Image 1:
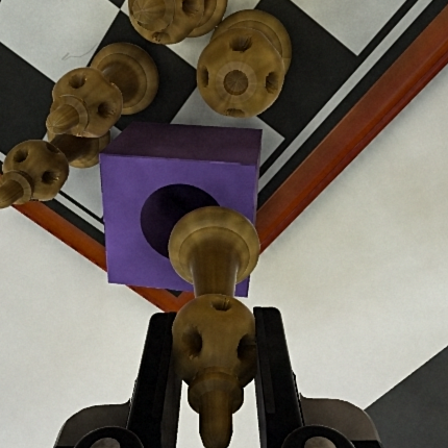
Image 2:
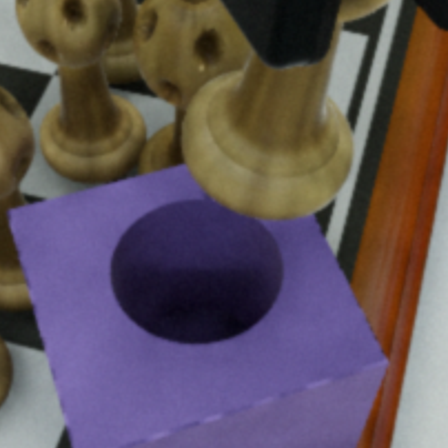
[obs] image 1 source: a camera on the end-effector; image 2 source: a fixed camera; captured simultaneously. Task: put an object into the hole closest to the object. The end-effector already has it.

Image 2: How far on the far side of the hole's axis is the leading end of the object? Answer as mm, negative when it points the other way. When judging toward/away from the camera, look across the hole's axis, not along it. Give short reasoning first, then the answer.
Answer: Image 2: leading end at (264, 155), hole at (197, 268)
Image 1: leading end at (213, 243), hole at (182, 224)
Let g be the gap along the axis, d the offset away from image 2's camera, and s the offset to the right in image 2
s ≈ 10.9 mm
In image 2 it looks 17.6 mm out along the axis: 0.56 g + 0.83 d - 0.06 s = 17.6
In image 1 it looks 1.6 mm out along the axis: 0.48 g - 0.88 d + 0.01 s = 1.6
Solving: g = 19.4 mm, d = 8.9 mm
=> 8.9
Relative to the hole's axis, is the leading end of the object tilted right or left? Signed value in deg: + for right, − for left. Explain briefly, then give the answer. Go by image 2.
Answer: Leading end at (264, 155)
10 mm back along its center line: (277, 111)
If it were straight, that would be at (267, 109)
The difference has a component of 10.2 px right
At about 6.69 px/mm, that's 10.2 / 6.69 = 1.5 mm
Its back end leans asin(1.5 / 10) = 9° that way, so its leading end points left
=> -9
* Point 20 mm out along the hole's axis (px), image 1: (170, 253)
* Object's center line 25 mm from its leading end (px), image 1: (214, 295)
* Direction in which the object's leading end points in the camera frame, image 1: [0.02, -0.48, 0.87]
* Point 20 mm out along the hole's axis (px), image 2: (194, 195)
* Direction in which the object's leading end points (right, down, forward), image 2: [-0.18, 0.48, 0.86]
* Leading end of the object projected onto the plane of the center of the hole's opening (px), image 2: (259, 227)
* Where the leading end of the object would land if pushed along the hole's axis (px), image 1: (221, 215)
